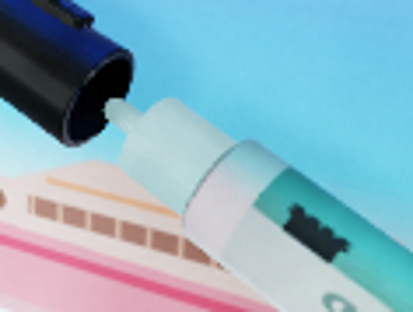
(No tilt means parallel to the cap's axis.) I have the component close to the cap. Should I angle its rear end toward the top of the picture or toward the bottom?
Top
